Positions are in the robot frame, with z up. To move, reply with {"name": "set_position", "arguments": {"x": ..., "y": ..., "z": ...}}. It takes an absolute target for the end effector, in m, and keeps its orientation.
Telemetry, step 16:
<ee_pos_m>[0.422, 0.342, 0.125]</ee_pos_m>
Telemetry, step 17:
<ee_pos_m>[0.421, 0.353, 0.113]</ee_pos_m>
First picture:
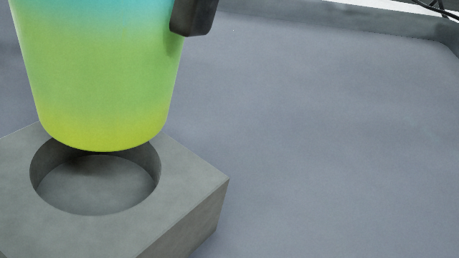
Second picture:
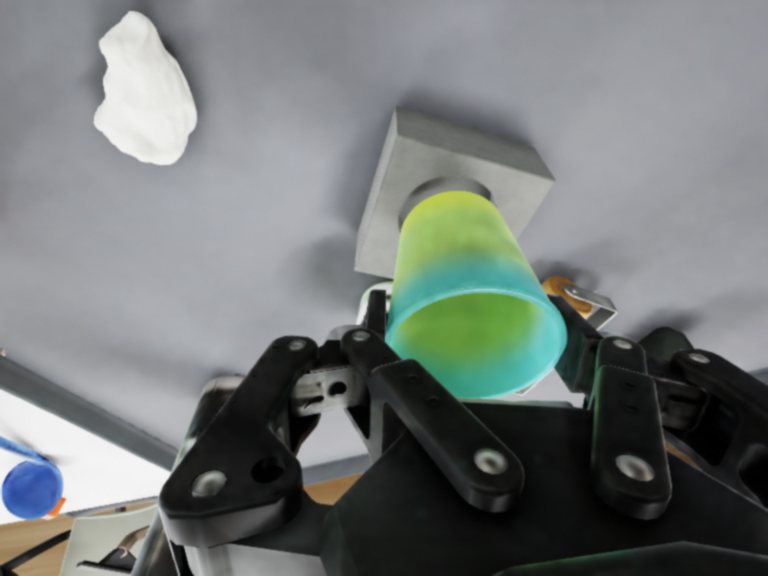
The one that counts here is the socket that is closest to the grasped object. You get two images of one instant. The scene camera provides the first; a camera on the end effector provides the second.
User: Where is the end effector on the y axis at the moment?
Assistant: 0.353 m

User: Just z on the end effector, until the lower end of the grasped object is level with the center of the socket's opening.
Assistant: {"name": "set_position", "arguments": {"x": 0.421, "y": 0.353, "z": 0.089}}
